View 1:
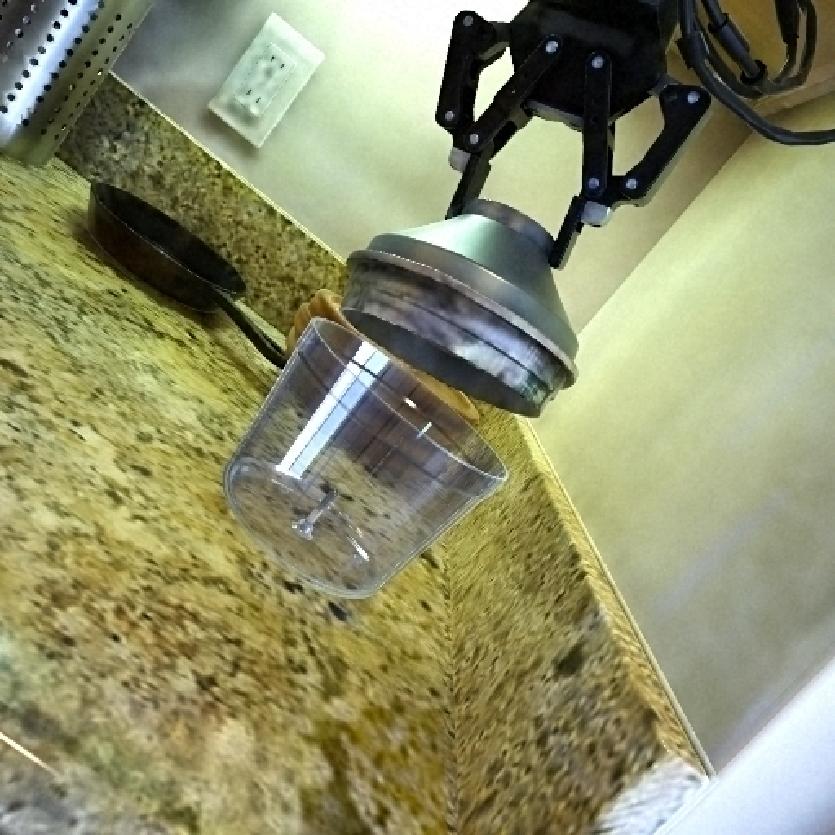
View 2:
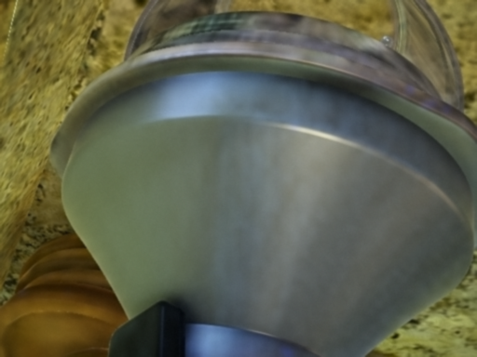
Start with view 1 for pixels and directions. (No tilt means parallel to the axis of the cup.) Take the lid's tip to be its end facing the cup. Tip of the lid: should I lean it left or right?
Left.
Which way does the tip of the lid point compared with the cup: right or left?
Right
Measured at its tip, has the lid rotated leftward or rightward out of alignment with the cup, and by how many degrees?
Rightward, 11°
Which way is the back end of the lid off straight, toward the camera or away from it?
Away from the camera, by 15°.
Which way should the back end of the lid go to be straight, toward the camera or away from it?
Toward the camera, by 15°.
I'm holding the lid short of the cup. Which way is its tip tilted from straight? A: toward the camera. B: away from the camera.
A
